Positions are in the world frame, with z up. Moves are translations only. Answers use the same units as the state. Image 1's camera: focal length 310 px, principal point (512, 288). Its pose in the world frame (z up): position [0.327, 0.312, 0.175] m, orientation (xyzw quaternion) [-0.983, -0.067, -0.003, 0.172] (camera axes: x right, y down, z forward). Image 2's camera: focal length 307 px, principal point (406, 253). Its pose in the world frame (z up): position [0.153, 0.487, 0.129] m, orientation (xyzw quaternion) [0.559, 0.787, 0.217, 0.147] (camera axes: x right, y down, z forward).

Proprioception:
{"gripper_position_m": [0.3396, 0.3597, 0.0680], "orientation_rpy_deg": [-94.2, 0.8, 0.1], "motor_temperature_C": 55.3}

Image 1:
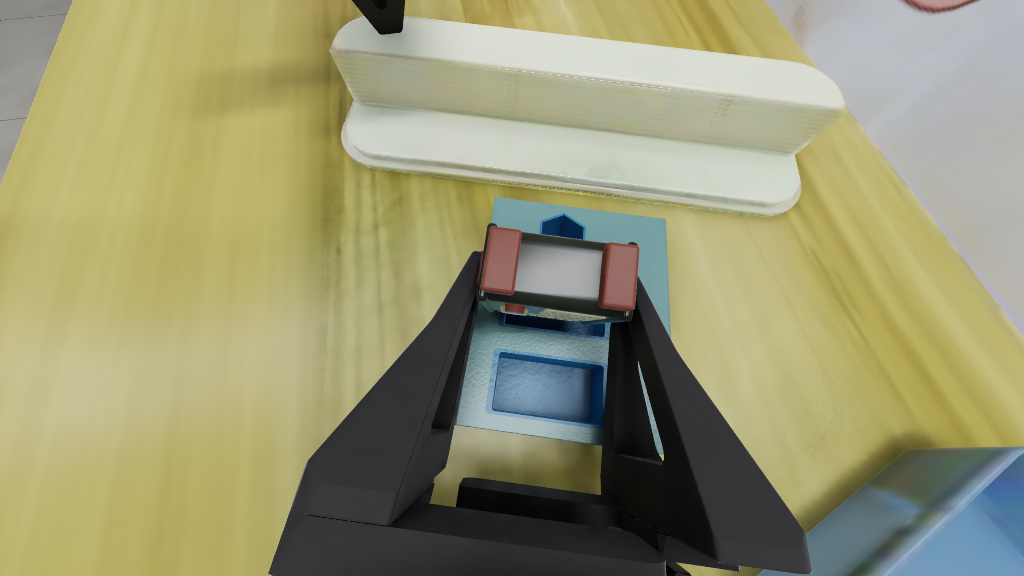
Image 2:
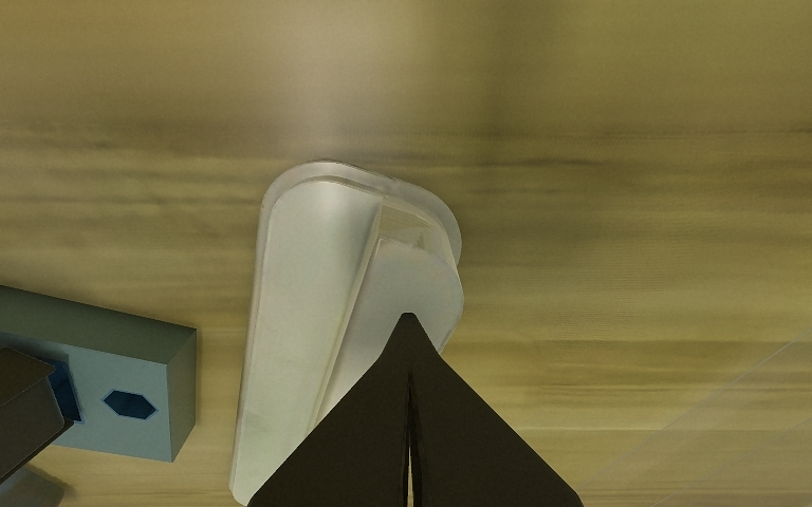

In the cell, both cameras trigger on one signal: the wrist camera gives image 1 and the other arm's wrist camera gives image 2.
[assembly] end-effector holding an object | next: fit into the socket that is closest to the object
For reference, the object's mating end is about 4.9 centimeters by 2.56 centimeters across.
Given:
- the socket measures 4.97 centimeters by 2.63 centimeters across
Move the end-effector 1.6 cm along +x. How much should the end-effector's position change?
[0.0160, 0.0000, 0.0000]
